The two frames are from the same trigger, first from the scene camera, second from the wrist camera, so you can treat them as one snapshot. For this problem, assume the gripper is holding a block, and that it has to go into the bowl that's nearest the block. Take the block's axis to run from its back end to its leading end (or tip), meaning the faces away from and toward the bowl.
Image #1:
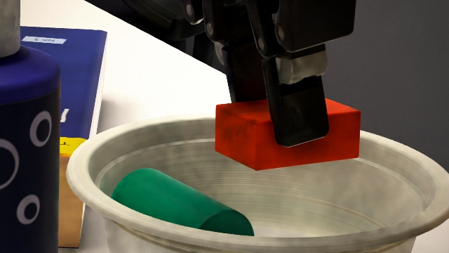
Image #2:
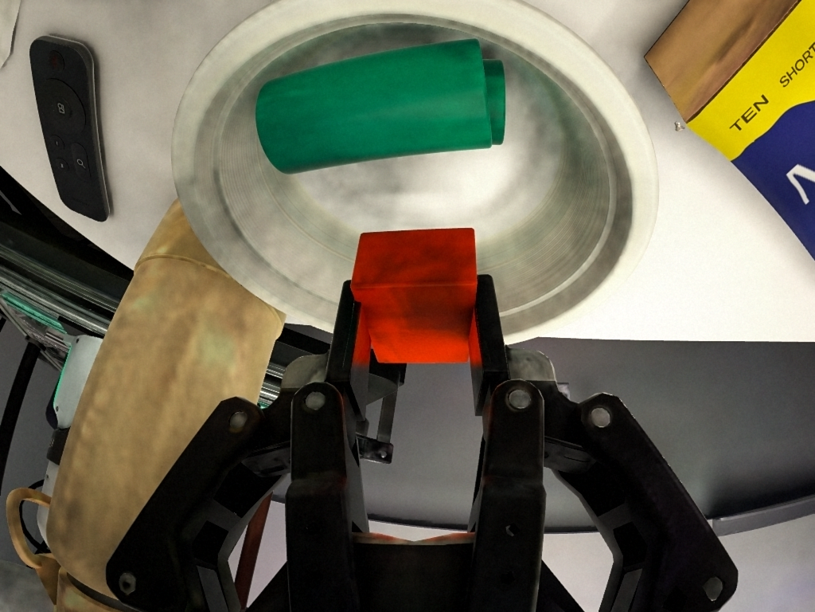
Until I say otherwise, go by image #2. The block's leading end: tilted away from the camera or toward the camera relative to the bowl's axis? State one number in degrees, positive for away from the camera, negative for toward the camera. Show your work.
If it were straight, the block would be seen about 54° from end-on
It's seen about 54° from end-on
Its back end leans 54 - 54 = 0°
=> 0
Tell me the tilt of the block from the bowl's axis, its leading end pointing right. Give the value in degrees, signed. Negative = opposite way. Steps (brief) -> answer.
Leading end at (421, 278)
20 mm back along its center line: (418, 331)
If it were straight, that would be at (414, 331)
The difference has a component of 4.0 px right
At about 3.27 px/mm, that's 4.0 / 3.27 = 1.2 mm
Its back end leans asin(1.2 / 20) = 3° that way, so its leading end points left
=> -3
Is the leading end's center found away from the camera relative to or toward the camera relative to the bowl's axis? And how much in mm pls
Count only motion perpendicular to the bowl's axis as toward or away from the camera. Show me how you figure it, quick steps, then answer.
Image #2: leading end at (421, 278), bowl at (401, 241)
Image #1: leading end at (286, 154), bowl at (262, 171)
Let g be the gap along the axis, d the offset away from image #2's camera, and s the offset to the right in image #2
s ≈ 8.1 mm
In image #2 it looks 10.8 mm out along the axis: 0.76 g + 0.65 d - 0.03 s = 10.8
In image #1 it looks 9.4 mm across the axis (right is positive): 0.94 d - 0.34 s = 9.4
Solving: g = 3.5 mm, d = 12.9 mm
=> 12.9 mm away
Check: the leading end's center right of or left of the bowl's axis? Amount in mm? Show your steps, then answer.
Leading end at (421, 278), bowl at (401, 241)
Gap along the axis ≈ 3.4 mm
Pushed straight in, it lands at (422, 270)
Its miss has a component of 24.9 px right
Scale that way ≈ 3.09 px/mm
Offset = 24.9 / 3.09 = 8.1 mm
=> 8.1 mm right
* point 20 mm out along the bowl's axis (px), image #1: (265, 123)
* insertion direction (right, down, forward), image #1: [-0.05, 0.95, 0.30]
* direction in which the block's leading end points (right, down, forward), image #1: [-0.02, 0.97, 0.25]
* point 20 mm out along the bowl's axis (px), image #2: (392, 295)
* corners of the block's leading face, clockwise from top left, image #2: (359, 228), (474, 226), (468, 317), (382, 316)
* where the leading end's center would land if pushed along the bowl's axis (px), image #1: (285, 162)
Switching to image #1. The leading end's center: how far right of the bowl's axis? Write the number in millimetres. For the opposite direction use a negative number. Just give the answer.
9.3
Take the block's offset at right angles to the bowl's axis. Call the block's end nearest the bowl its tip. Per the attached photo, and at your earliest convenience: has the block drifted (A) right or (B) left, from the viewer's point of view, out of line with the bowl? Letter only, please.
A
